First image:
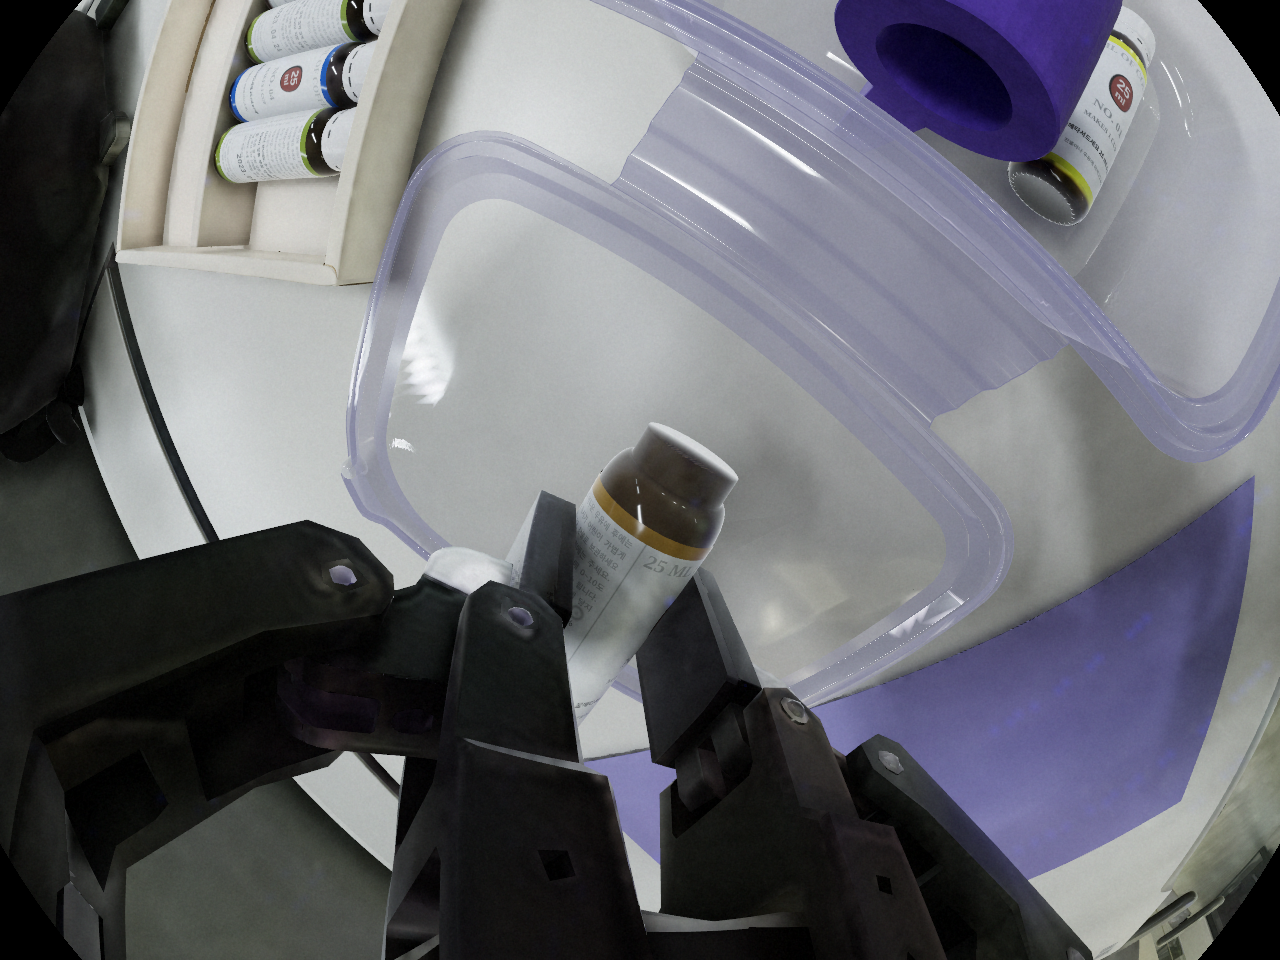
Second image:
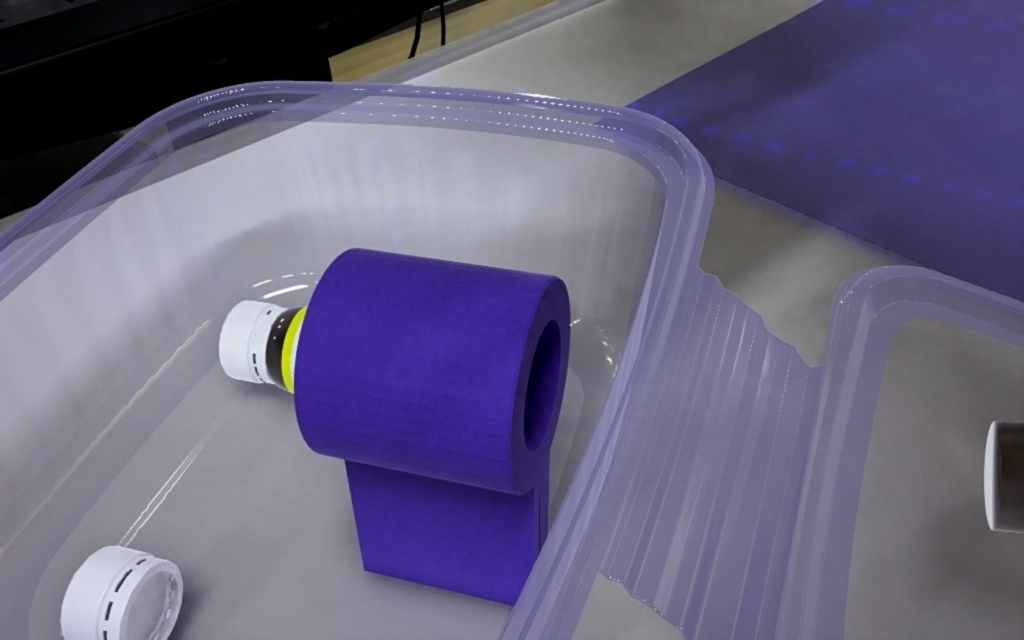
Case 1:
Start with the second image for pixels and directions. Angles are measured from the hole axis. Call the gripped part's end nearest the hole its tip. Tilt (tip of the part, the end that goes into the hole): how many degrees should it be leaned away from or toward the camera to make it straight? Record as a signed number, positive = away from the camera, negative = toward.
-3.2°
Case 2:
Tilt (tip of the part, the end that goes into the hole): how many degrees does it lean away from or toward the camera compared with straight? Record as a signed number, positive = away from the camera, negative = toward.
3.2°
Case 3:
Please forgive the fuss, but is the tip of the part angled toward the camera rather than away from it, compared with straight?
No
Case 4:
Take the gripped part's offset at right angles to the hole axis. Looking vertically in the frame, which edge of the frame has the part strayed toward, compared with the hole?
The bottom edge
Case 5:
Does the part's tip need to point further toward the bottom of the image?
No
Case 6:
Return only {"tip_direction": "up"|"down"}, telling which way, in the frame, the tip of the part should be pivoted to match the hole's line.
{"tip_direction": "up"}
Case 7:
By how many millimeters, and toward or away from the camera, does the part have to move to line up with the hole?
2.7 mm toward the camera.
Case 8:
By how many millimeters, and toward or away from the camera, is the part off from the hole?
2.7 mm away from the camera.
